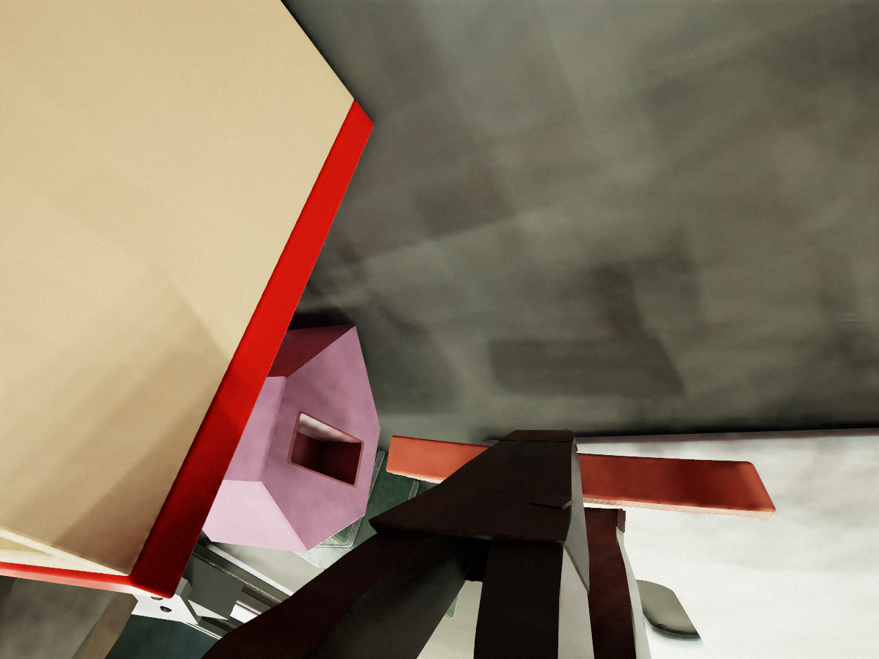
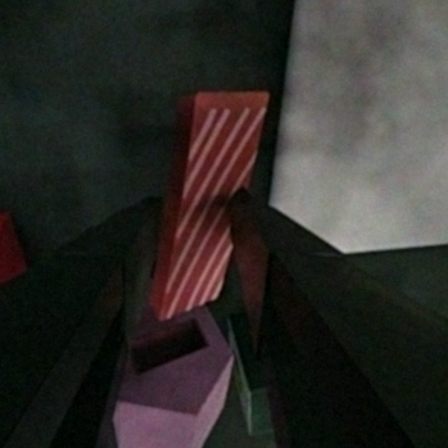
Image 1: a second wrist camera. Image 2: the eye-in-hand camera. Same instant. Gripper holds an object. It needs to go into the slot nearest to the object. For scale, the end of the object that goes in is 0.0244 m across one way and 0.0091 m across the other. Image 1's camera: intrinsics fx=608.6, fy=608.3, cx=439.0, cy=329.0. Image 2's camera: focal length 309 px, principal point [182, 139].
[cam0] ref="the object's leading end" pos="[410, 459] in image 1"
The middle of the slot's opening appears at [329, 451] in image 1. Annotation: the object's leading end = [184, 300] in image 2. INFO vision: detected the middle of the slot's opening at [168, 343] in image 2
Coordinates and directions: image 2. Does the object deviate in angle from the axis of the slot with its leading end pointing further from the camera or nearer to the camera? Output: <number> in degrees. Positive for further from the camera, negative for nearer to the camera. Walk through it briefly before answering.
If it were straight, the object would be seen about 40° from end-on
It's seen about 40° from end-on
Its back end leans 40 - 40 = 0°
=> 0

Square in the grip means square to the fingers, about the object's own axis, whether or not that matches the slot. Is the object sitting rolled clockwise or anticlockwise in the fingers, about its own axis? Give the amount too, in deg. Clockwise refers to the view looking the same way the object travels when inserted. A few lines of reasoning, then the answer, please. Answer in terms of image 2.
Across its leading end, its midline runs from [154, 312] to [211, 289]
Square in the fingers, that would run from [151, 295] to [217, 304]
So it's rolled about 33° anticlockwise
=> 33° anticlockwise

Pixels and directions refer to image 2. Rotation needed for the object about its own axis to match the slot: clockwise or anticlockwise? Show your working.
Across its leading end, its midline runs from [154, 312] to [211, 289]
Matched to the slot, that would run from [152, 308] to [213, 292]
So it's rolled about 6° anticlockwise
=> Clockwise

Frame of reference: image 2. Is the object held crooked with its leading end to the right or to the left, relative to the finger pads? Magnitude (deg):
8° left

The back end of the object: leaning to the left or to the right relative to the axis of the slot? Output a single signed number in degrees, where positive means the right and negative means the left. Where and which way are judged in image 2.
4

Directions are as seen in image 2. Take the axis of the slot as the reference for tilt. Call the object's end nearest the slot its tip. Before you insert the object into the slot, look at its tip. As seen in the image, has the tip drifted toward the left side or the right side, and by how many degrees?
The left side, 4 degrees

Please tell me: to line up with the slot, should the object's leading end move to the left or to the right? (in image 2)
Left

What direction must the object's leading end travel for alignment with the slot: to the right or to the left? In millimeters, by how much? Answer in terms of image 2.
4.3 mm left

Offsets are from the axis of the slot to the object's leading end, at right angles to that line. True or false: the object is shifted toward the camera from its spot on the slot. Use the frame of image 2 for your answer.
False

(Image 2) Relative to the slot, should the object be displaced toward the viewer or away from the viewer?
Toward the viewer
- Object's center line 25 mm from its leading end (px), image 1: [505, 468]
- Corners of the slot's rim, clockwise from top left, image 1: [301, 412], [362, 442], [354, 485], [289, 461]
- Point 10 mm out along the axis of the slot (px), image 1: [360, 452]
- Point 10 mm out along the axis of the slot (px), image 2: [170, 326]
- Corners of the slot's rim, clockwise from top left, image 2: [129, 341], [193, 319], [207, 346], [138, 373]
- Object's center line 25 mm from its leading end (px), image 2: [194, 247]
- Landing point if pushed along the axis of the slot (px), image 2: [180, 340]
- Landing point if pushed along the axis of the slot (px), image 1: [338, 457]
